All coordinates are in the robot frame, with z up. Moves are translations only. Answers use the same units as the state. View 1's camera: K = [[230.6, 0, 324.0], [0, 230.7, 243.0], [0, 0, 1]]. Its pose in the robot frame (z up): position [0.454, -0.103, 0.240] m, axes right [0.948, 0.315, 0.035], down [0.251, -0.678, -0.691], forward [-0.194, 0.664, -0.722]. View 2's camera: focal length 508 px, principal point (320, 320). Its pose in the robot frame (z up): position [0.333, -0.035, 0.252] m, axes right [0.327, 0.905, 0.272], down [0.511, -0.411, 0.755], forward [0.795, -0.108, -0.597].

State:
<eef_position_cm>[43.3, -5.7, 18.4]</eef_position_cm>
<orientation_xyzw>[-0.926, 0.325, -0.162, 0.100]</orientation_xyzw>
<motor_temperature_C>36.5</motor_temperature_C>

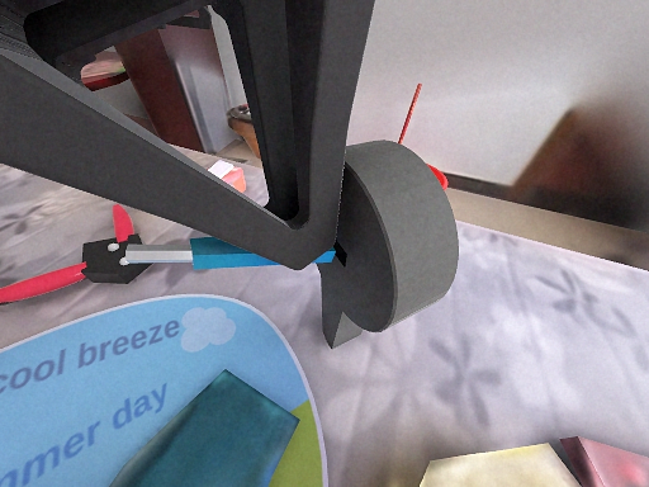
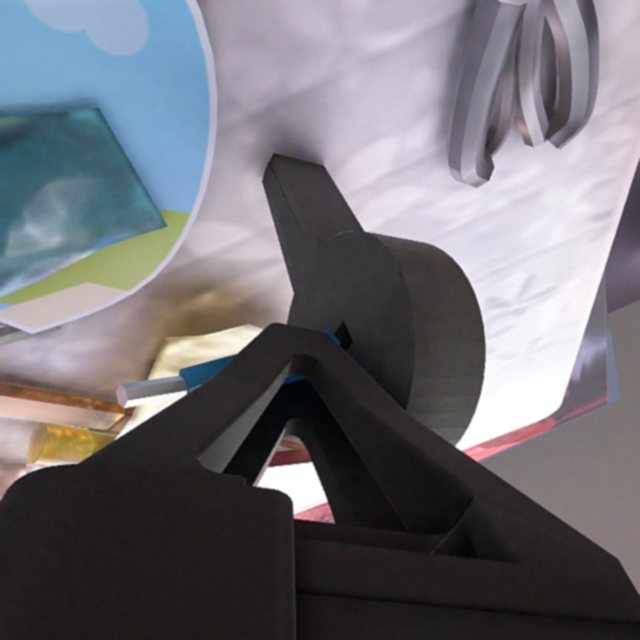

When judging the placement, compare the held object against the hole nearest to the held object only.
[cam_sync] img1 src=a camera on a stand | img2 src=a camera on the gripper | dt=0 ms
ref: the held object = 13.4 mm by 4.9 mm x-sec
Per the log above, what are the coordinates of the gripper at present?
[43.3, -5.7, 18.4]
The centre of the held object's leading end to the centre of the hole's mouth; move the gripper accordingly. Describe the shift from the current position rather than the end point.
[0.3, 0.2, -0.2]
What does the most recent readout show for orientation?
[-0.926, 0.325, -0.162, 0.100]
